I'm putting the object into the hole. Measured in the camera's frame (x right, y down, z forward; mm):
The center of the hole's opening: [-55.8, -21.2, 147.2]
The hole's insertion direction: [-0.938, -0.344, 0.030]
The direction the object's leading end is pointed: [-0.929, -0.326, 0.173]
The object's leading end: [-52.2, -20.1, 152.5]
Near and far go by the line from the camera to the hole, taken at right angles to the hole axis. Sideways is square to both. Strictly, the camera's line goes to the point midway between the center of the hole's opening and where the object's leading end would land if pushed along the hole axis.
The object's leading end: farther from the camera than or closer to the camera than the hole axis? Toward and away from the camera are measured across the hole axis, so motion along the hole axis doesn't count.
Farther

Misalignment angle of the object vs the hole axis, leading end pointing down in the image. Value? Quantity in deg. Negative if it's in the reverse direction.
1

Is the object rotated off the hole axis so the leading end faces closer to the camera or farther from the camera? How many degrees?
8° farther
